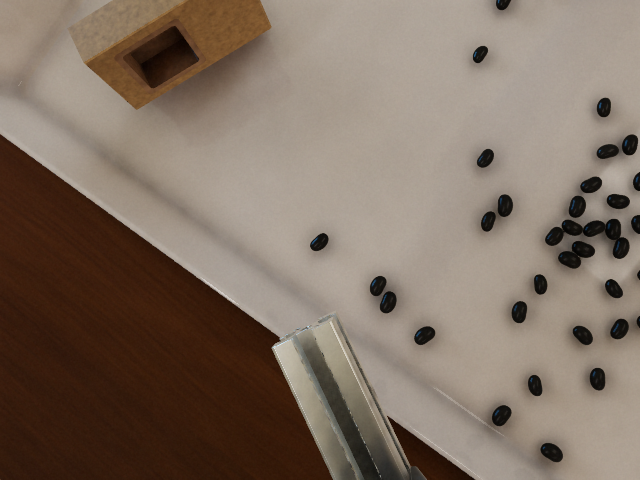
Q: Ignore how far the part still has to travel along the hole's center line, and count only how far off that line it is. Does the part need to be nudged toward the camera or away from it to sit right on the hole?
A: Away from it
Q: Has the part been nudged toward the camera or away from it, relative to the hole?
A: Toward it
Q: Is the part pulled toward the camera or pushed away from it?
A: pulled
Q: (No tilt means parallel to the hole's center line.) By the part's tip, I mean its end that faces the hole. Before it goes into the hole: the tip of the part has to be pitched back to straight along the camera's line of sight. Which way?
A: Away from the lens
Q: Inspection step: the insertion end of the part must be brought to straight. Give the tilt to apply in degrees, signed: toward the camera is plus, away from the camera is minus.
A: -15°
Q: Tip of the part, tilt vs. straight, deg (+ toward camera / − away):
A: 15°
